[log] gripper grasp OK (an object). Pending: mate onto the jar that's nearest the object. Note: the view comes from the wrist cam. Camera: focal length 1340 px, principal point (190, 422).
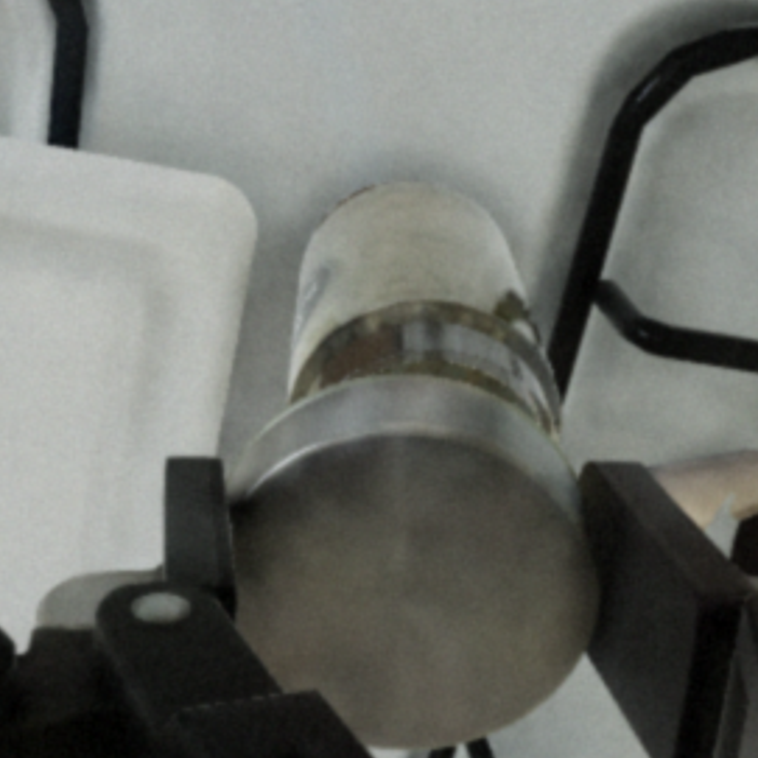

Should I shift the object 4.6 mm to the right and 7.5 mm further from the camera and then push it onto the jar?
Yes. It's already straight, so go ahead.
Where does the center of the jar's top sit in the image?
(427, 471)
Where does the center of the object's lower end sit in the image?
(398, 539)
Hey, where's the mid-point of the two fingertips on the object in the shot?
(390, 523)
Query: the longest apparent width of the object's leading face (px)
372
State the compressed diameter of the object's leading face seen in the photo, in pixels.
317
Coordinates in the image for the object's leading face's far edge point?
(413, 688)
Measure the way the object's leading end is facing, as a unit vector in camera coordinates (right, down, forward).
[0.12, -0.44, 0.89]
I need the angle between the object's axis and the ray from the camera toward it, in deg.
30.9
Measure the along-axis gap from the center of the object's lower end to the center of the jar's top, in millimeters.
32.2
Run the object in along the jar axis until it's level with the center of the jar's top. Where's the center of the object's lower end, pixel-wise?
(390, 428)
